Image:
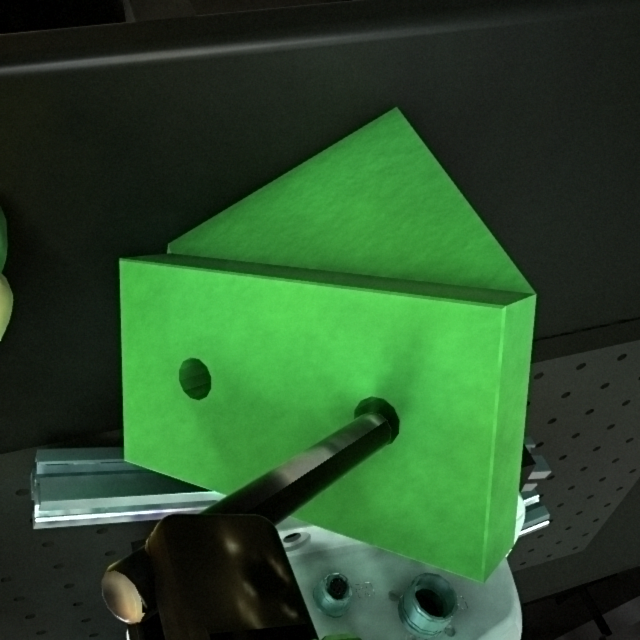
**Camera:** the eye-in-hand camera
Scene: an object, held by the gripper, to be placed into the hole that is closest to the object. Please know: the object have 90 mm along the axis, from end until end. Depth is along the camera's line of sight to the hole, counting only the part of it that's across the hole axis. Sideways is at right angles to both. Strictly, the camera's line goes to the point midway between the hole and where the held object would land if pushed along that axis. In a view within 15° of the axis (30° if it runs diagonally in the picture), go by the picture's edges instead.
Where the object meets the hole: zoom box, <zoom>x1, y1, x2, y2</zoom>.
<zoom>290, 370, 420, 500</zoom>
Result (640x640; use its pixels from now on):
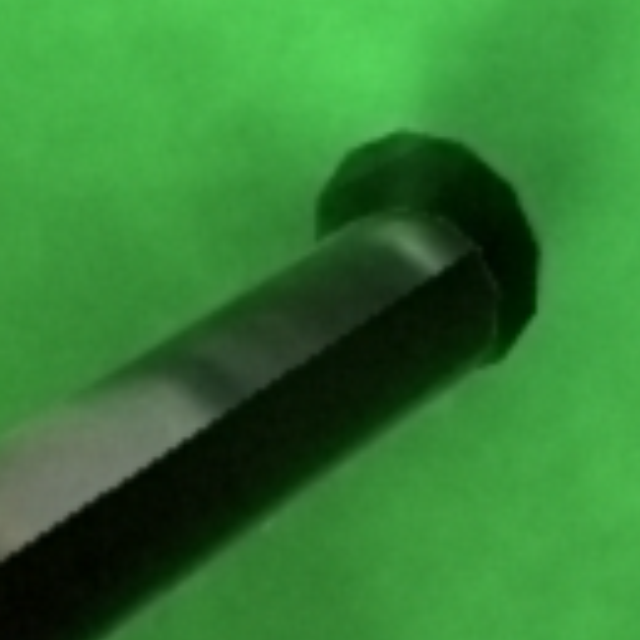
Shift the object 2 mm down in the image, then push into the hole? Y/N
No. That move goes the wrong way. Swing the object's tail end 2.1 deg up in the image and 2.2 deg away from the camera, pivoting on its leading end. Shift the object 2 mm up in the image. Then slide it straight in.
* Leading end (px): (427, 287)
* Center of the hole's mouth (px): (424, 254)
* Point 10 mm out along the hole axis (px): (328, 307)
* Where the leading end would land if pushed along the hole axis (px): (438, 281)
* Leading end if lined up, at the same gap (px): (414, 260)
